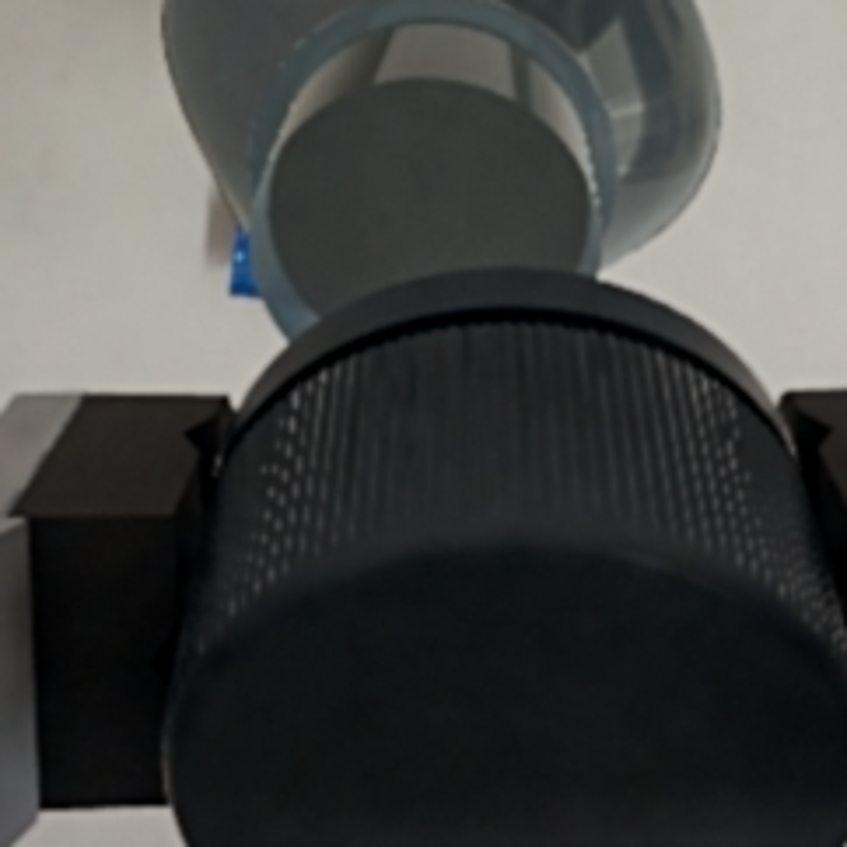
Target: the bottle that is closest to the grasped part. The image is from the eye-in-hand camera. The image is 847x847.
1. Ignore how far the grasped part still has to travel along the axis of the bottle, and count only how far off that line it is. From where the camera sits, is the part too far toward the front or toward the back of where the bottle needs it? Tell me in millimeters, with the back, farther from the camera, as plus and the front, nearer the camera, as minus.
+2 mm
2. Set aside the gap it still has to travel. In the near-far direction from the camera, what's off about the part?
It's too far from the camera.
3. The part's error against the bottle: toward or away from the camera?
Away
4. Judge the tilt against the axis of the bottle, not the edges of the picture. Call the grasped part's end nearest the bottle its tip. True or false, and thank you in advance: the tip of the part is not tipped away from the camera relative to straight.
True
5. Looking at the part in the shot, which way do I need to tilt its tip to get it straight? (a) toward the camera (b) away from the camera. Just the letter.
b
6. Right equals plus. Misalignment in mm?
7 mm
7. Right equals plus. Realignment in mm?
-7 mm
